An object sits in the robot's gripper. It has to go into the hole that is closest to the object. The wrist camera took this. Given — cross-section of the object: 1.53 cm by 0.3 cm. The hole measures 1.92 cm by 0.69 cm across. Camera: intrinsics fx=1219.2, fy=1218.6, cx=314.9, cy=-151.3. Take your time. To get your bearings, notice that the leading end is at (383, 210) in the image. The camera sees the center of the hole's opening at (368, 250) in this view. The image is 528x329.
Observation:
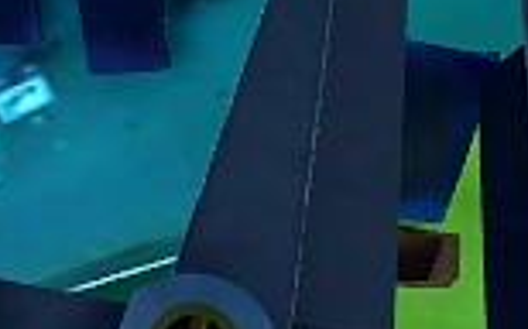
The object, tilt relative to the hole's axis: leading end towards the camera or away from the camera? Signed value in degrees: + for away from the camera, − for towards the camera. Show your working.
If it were straight, the object would be seen about 32° from end-on
It's seen about 45° from end-on
Its tail end leans 45 - 32 = 13° away from the camera, so its leading end points towards the camera
Answer: -13
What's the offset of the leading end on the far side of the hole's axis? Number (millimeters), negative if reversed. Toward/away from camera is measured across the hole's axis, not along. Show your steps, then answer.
Leading end at (383, 210), hole at (368, 250)
Gap along the axis ≈ 3.3 mm
Pushed straight in, it lands at (380, 223)
Its miss has a component of 29.2 px away from the camera
Scale that way ≈ 6.98 px/mm
Offset = 29.2 / 6.98 = 4.2 mm
Answer: +4.2
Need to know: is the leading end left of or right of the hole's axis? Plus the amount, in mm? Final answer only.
Right, 0.5 mm
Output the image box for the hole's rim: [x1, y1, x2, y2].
[292, 216, 443, 280]
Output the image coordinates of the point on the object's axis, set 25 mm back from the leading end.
(430, 63)
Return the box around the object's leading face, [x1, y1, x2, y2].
[325, 192, 442, 226]
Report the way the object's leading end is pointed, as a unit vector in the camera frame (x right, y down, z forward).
[-0.19, 0.84, 0.51]
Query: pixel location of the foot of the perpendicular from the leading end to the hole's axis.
(372, 237)
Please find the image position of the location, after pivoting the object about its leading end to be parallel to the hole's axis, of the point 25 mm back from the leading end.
(416, 95)
